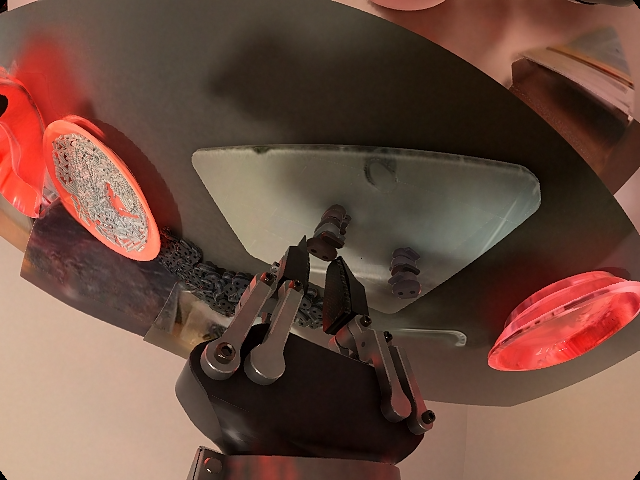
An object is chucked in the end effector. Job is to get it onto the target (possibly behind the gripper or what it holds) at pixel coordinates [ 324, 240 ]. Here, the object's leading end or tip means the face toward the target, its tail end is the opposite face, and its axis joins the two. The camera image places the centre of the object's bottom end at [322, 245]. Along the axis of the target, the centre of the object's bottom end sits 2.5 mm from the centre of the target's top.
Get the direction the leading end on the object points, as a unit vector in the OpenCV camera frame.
[0.31, -0.81, 0.49]
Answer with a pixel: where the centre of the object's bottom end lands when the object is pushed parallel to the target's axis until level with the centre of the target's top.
[323, 242]
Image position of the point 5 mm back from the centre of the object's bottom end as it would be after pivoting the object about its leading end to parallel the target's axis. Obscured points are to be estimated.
[321, 250]
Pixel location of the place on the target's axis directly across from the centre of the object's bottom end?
[324, 242]
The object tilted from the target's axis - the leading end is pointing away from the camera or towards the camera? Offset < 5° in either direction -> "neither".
towards
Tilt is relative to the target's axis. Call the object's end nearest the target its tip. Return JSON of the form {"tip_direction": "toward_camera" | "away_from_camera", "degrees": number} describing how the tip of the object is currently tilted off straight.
{"tip_direction": "toward_camera", "degrees": 12}
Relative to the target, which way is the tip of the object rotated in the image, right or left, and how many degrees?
Right, 5 degrees
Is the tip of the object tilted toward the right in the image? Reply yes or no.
yes
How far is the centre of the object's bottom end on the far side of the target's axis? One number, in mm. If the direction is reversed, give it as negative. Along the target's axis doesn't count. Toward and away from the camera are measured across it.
2.4
